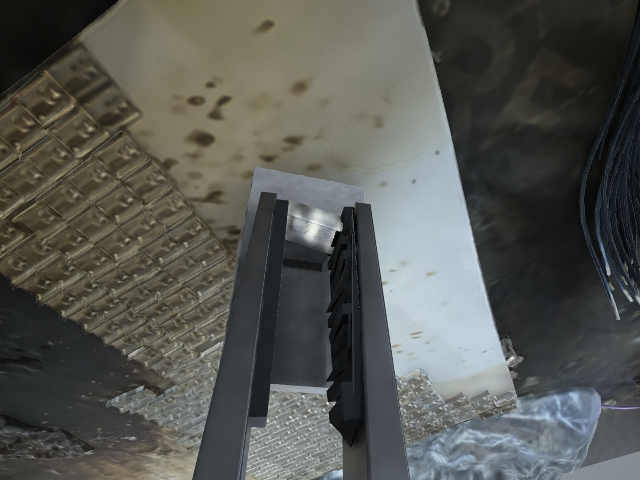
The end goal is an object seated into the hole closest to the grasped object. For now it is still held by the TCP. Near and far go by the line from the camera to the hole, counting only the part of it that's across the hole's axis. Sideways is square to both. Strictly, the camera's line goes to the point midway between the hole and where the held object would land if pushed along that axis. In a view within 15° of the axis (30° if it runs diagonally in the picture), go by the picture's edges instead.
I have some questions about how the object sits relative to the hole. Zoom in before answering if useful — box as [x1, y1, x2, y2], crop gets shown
[250, 180, 360, 290]
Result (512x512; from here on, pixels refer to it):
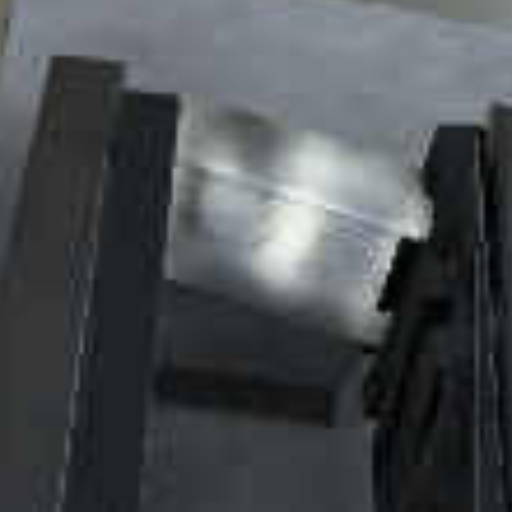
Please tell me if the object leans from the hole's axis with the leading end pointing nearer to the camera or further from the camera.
Nearer
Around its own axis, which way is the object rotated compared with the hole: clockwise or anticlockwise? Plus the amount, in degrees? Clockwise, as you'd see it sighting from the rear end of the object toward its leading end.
15° clockwise
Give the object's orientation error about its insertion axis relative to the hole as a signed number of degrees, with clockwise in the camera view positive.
15°
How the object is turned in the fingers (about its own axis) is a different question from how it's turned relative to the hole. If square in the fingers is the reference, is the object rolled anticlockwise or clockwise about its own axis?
Clockwise
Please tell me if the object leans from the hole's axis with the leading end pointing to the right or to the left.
Right
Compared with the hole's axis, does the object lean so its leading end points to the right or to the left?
Right
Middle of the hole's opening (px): (236, 369)
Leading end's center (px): (271, 285)
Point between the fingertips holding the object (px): (287, 206)
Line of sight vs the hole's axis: 26°
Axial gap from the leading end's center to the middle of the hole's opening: 11 mm
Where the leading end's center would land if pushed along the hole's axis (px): (237, 358)
